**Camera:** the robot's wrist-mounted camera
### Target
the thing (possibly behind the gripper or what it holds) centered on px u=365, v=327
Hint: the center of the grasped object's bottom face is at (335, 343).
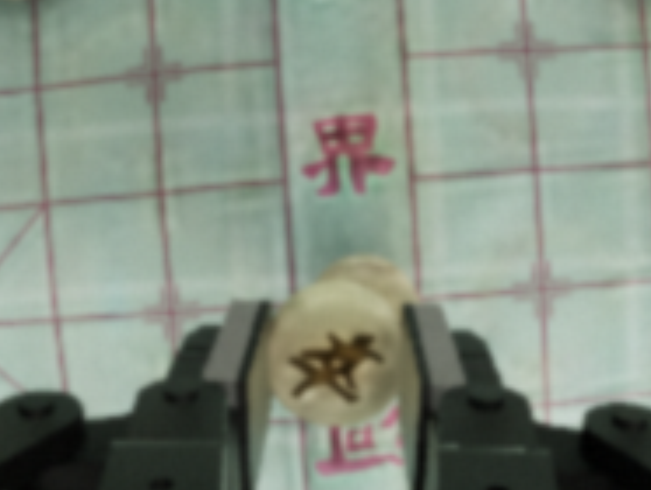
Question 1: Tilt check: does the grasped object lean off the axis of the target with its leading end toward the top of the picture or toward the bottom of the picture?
up
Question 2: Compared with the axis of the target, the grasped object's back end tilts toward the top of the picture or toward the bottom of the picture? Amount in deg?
11.6° down
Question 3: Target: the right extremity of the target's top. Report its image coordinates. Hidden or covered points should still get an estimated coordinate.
(426, 327)
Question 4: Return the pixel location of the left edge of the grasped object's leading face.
(267, 343)
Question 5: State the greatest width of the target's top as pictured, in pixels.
121
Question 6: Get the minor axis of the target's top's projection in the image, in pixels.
118
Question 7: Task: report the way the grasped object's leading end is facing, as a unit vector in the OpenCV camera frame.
[-0.01, -0.28, 0.96]
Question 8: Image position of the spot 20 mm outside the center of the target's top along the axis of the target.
(367, 346)
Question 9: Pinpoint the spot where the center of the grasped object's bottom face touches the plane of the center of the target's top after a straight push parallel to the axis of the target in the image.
(337, 325)
